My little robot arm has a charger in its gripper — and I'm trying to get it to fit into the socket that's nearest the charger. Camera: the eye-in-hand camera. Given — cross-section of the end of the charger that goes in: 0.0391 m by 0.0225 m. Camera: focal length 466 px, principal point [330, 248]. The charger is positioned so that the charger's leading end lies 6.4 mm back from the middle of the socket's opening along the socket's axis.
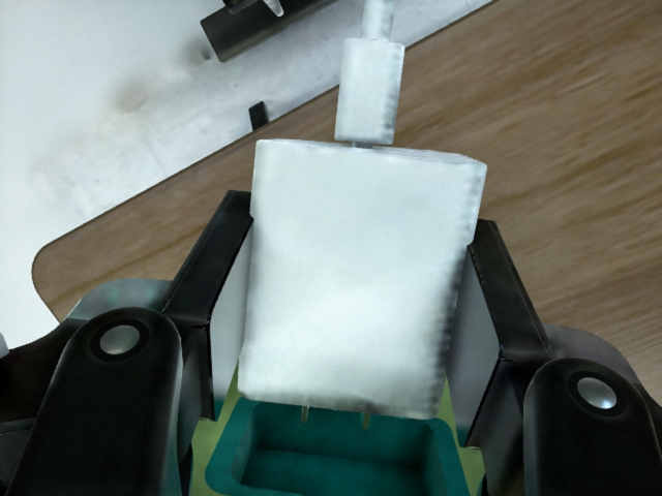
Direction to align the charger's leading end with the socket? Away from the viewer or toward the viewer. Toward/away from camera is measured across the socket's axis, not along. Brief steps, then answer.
Leading end at [334, 418], socket at [341, 449]
Gap along the axis ≈ 6.4 mm
Pushed straight in, it lands at [330, 442]
Its miss has a component of 5.0 px away from the viewer
Scale that way ≈ 3.29 px/mm
Offset = 5.0 / 3.29 = 1.5 mm
Answer: toward
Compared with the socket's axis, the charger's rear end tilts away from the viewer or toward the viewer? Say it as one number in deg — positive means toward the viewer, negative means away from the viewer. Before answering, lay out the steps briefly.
If it were straight, the charger would be seen about 52° from end-on
It's seen about 56° from end-on
Its rear end leans 56 - 52 = 4° away from the viewer, so its leading end points toward the viewer
Answer: -4
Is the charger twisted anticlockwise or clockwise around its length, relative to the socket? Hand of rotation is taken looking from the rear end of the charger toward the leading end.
anticlockwise
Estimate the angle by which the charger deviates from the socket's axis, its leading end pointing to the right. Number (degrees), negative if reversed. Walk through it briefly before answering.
Leading end at [334, 418]
50 mm back along its center line: [363, 182]
If it were straight, that would be at [368, 186]
The difference has a component of 5.3 px to the left
At about 5.48 px/mm, that's 5.3 / 5.48 = 1.0 mm
Its rear end leans asin(1.0 / 50) = 1° that way, so its leading end points to the right
Answer: 1
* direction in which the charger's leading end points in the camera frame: [-0.11, 0.97, 0.24]
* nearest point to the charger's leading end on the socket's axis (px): [344, 424]
